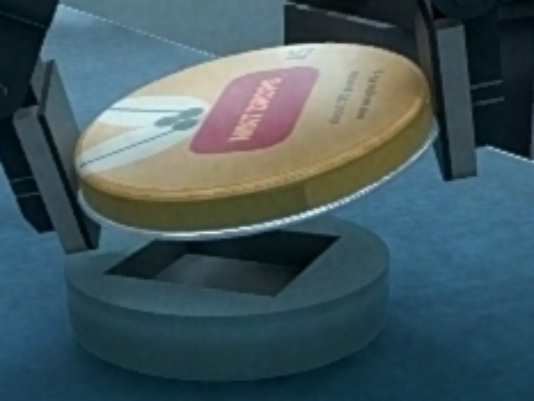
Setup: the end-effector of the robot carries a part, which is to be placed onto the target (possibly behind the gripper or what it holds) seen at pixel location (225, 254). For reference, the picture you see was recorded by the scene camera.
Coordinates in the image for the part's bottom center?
(254, 148)
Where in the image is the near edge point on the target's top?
(225, 316)
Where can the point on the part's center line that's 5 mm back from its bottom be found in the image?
(249, 127)
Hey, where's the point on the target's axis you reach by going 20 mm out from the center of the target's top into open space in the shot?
(222, 169)
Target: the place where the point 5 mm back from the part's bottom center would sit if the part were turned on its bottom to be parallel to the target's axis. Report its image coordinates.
(253, 125)
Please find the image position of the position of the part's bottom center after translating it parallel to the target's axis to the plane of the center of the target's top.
(257, 267)
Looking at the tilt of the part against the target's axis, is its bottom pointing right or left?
Right
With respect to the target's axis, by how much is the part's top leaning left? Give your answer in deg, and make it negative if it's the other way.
+10.3
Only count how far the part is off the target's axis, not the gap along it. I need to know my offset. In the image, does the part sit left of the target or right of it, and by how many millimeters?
Right of it, 7 mm
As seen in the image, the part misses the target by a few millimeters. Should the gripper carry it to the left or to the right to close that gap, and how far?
To the left, 7 mm
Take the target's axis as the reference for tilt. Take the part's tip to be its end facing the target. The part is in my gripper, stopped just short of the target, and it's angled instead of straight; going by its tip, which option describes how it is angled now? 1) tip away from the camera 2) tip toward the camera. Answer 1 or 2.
1
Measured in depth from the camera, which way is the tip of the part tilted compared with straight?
Away from the camera
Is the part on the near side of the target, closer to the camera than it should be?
Yes
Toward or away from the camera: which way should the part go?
Away from the camera
